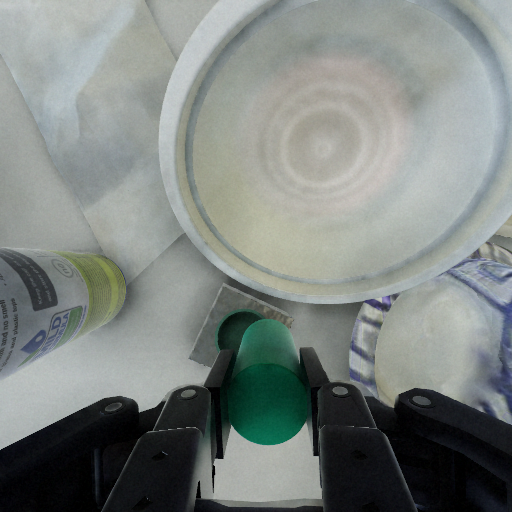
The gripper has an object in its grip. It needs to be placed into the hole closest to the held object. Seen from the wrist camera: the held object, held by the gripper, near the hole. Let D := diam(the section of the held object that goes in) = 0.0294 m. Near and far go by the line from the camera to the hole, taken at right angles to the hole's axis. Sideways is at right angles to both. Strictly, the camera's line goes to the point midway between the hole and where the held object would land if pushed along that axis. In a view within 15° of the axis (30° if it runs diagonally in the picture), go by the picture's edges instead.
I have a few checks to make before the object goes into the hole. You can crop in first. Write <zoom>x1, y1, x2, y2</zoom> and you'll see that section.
<zoom>180, 280, 350, 450</zoom>
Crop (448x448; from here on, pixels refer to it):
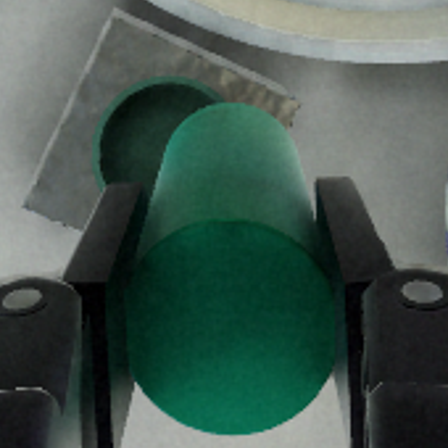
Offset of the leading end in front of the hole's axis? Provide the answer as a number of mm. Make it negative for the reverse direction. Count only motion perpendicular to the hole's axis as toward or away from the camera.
-5.7
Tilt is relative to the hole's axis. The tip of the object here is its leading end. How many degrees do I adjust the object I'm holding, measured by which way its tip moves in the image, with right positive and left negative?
-10°
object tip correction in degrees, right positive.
-10
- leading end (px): (231, 169)
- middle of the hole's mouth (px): (167, 151)
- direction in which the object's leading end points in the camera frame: [0.05, -0.03, 1.00]
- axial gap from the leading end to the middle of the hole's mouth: 11.8 mm
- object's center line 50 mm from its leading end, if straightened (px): (287, 274)
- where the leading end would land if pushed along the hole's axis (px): (222, 154)
